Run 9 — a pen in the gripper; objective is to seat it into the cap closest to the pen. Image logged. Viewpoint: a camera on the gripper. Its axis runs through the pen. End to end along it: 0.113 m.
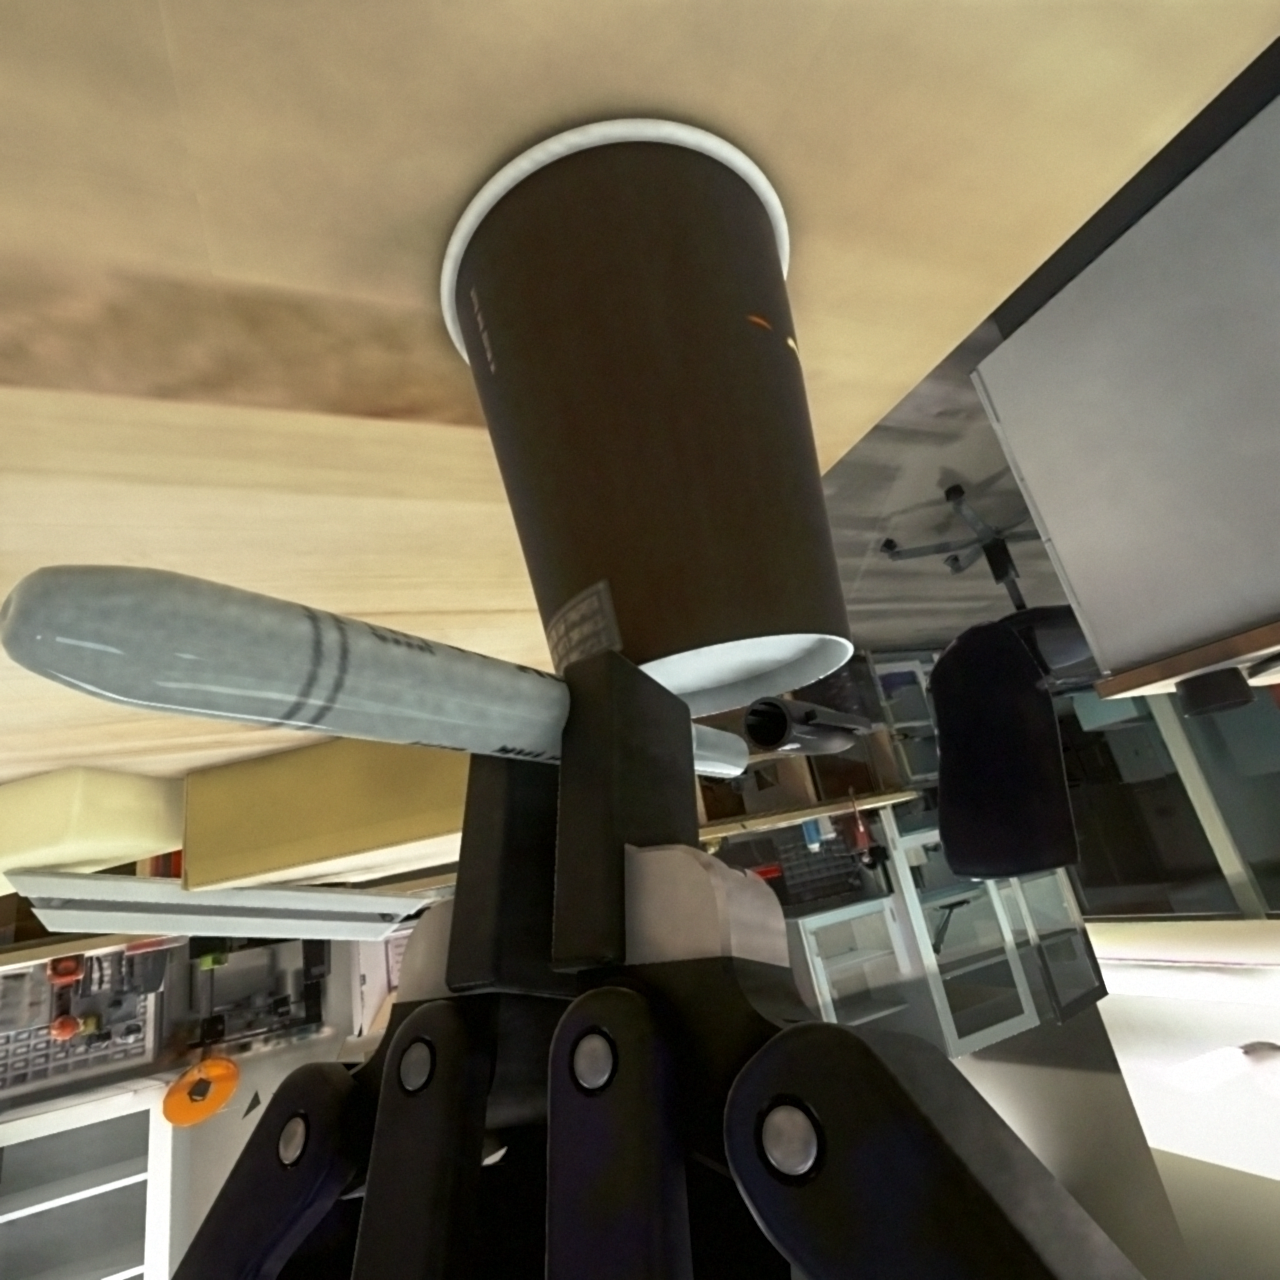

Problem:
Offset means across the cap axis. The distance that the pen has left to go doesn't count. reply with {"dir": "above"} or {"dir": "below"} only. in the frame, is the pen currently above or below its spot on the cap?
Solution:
{"dir": "below"}

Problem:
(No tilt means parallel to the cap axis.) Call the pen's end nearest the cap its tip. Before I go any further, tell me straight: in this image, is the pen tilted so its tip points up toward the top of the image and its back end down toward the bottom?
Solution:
No

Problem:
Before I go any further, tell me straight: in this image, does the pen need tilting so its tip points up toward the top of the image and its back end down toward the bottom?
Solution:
Yes

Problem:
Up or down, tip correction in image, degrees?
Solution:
Up 4°

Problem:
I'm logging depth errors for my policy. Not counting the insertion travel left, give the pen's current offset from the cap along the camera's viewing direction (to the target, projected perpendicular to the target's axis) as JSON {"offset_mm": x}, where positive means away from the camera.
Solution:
{"offset_mm": -2.7}

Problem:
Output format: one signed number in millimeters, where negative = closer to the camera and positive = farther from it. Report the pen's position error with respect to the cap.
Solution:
-2.7

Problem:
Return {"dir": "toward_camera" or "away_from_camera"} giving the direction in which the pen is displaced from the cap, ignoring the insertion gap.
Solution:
{"dir": "toward_camera"}

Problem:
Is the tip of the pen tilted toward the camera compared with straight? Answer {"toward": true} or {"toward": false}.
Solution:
{"toward": false}

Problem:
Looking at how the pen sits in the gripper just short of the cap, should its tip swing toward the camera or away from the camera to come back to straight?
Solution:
Its tip should swing 6° toward the camera.

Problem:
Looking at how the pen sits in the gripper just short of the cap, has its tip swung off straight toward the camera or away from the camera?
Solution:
Its tip has swung 6° away from the camera.
